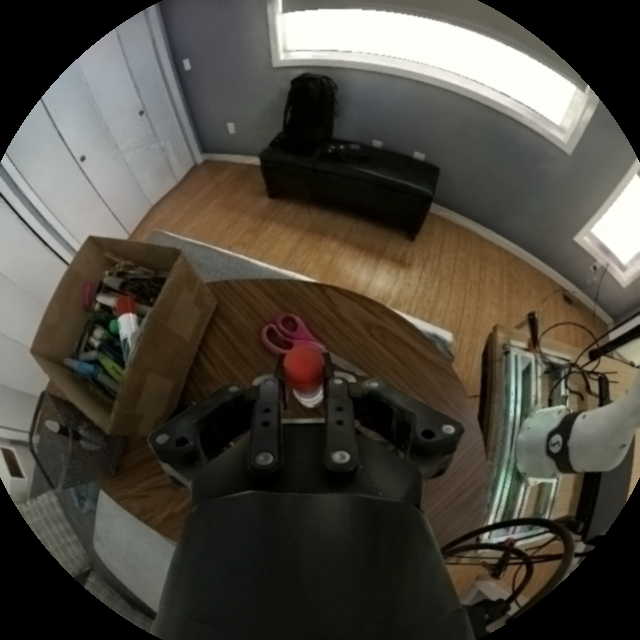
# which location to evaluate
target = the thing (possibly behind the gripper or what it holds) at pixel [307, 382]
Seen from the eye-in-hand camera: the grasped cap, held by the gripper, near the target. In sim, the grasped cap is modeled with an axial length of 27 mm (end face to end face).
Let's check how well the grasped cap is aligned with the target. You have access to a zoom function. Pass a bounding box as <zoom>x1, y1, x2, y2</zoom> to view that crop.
<zoom>270, 320, 370, 420</zoom>
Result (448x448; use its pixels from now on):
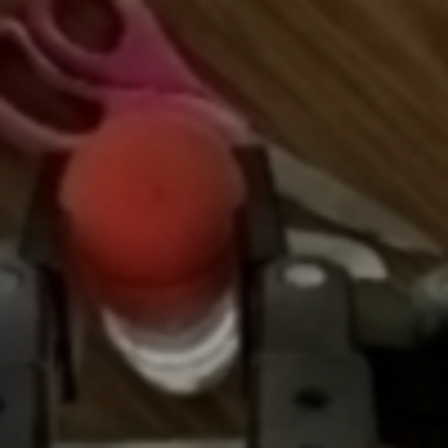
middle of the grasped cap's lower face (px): (158, 248)
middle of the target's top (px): (166, 282)
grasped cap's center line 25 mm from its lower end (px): (152, 197)
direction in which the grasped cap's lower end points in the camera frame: [-0.02, 0.49, 0.87]
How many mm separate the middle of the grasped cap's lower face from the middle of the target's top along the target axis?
Unclear when looking along the axis: probably 0 to 17 mm. A side view would settle it.
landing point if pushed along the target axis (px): (160, 255)
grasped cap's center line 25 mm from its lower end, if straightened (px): (149, 214)
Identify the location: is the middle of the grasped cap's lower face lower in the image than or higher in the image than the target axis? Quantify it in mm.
higher, 5 mm
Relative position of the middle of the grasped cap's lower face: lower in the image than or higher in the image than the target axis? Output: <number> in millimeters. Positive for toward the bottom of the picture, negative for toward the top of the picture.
-5
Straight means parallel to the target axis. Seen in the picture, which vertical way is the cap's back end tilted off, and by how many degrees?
Up, 6°
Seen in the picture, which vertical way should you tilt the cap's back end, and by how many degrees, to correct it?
Down, 6°
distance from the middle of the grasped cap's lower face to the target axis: 5 mm
